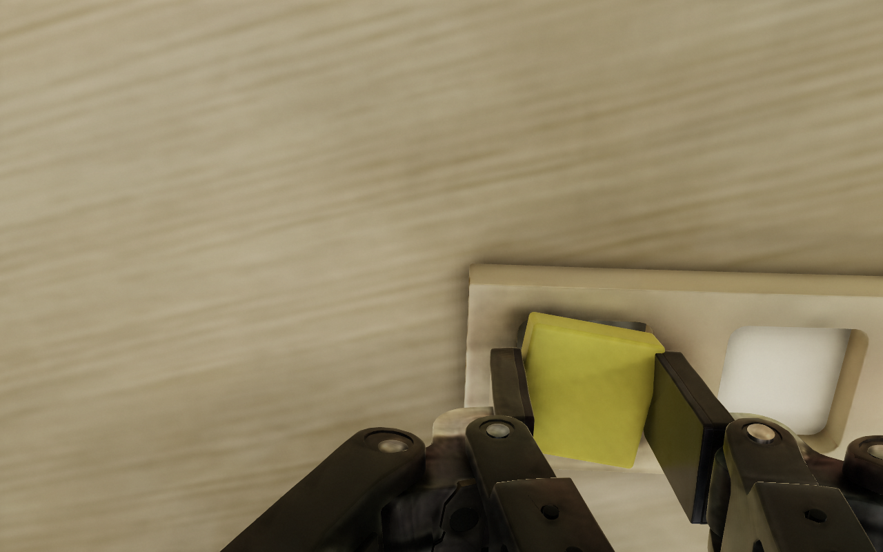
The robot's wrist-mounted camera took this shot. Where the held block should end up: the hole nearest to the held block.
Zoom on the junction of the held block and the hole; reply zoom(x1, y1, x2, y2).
zoom(450, 230, 700, 480)
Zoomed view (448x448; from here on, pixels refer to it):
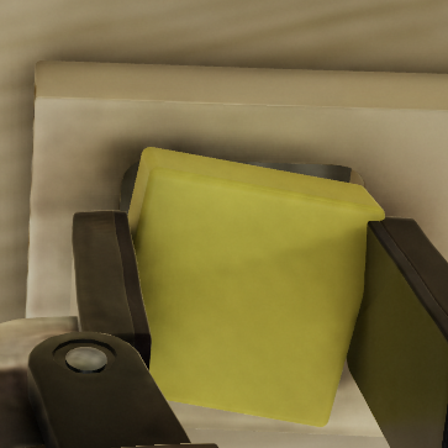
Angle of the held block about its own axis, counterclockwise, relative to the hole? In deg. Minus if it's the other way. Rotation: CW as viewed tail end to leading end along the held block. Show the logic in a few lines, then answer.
Across its leading end, its midline runs from (118, 251) to (336, 290)
Matched to the hole, that would run from (116, 267) to (339, 274)
So it's rolled about 9° clockwise
Answer: -9
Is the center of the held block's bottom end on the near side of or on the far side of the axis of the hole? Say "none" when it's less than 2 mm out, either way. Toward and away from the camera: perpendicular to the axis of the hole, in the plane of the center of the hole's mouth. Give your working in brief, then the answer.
Leading end at (227, 271), hole at (233, 277)
Gap along the axis ≈ 6.0 mm
Pushed straight in, it lands at (222, 248)
Its miss has a component of 29.8 px to the near side
Scale that way ≈ 6.15 px/mm
Offset = 29.8 / 6.15 = 4.8 mm
Answer: near side
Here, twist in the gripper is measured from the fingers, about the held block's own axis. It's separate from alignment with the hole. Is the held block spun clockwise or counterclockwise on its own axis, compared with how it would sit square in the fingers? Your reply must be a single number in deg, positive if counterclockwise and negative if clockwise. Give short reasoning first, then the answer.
Across its leading end, its midline runs from (118, 251) to (336, 290)
Square in the fingers, that would run from (115, 269) to (340, 272)
So it's rolled about 10° clockwise
Answer: -10
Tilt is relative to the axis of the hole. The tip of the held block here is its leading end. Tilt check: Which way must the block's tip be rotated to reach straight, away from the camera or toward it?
The tip must be rotated 8° toward the camera.
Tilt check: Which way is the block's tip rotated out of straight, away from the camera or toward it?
The tip is rotated 8° away from the camera.
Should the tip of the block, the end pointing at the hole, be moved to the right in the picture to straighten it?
Yes
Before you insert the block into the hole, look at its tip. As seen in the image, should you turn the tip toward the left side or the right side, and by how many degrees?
The right side, 4 degrees
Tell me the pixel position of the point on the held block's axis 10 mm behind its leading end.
(241, 300)
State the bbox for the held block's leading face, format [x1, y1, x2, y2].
[94, 143, 365, 393]
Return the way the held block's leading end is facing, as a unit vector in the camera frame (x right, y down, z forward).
[0.01, -0.24, 0.97]
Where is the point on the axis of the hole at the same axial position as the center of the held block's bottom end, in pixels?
(239, 299)
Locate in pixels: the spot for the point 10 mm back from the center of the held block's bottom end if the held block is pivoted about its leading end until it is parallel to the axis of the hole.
(237, 311)
